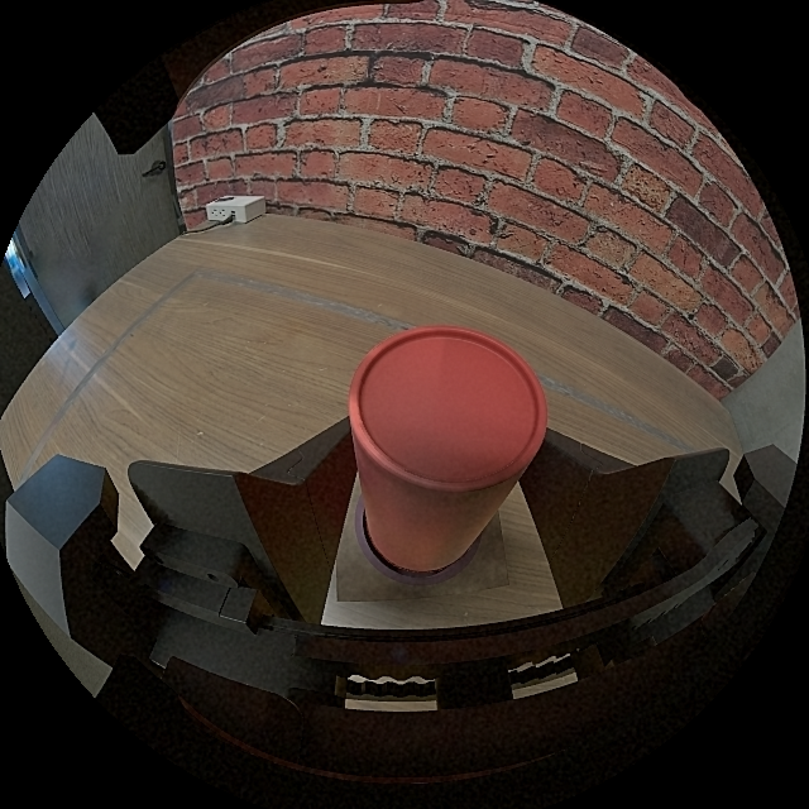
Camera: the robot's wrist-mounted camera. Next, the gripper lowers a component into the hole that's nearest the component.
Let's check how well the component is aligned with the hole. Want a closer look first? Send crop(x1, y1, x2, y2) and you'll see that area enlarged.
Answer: crop(340, 260, 680, 600)
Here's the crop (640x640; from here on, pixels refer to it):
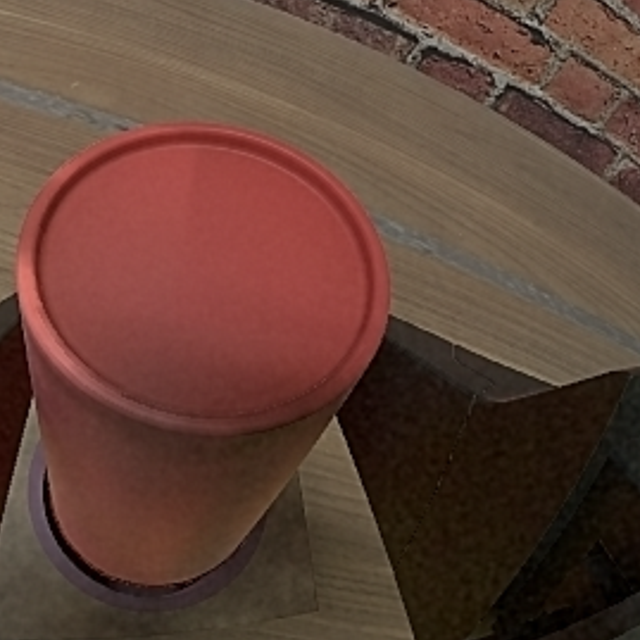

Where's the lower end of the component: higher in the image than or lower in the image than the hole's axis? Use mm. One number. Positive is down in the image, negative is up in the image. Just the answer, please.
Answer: -1
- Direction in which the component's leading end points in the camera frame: [0.00, 0.57, 0.82]

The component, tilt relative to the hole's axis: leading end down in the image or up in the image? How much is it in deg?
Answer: 0 deg
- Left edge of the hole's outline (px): (42, 485)
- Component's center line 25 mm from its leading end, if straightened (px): (173, 467)
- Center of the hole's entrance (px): (152, 490)
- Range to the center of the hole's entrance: 20.7 cm
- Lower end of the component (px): (155, 484)
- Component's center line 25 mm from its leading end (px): (160, 466)
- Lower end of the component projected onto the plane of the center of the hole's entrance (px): (151, 488)
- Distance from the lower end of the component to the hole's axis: 1 mm
